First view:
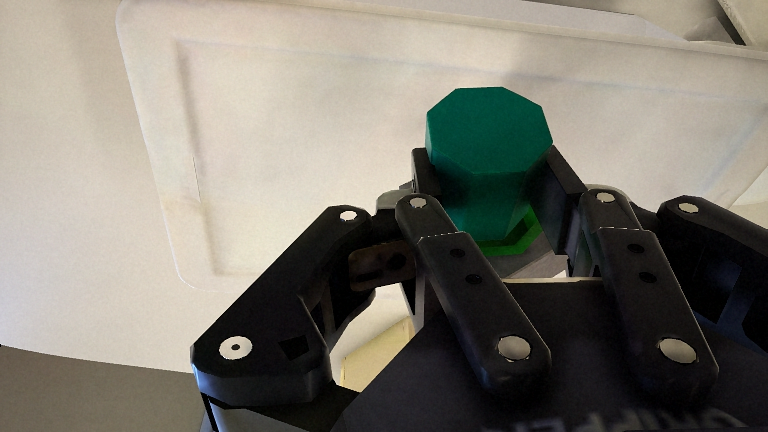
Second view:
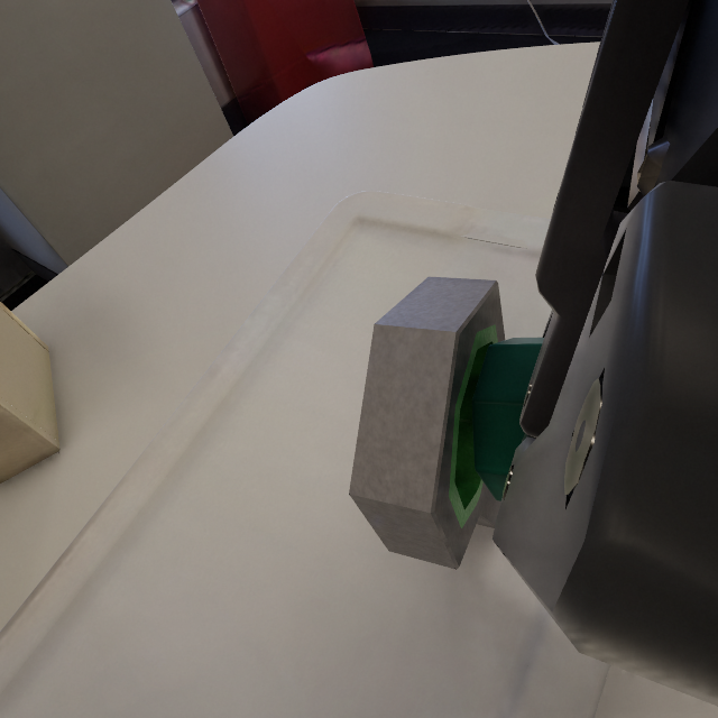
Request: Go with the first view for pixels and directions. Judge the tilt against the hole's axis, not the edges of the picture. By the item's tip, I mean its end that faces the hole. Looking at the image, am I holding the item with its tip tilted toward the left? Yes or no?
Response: Yes
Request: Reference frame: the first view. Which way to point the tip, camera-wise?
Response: Toward the camera.
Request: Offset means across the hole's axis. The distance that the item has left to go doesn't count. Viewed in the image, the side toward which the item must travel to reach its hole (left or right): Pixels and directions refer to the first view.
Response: Right
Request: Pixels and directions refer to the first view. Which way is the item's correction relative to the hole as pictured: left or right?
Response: Right
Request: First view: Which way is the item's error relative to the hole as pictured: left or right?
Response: Left
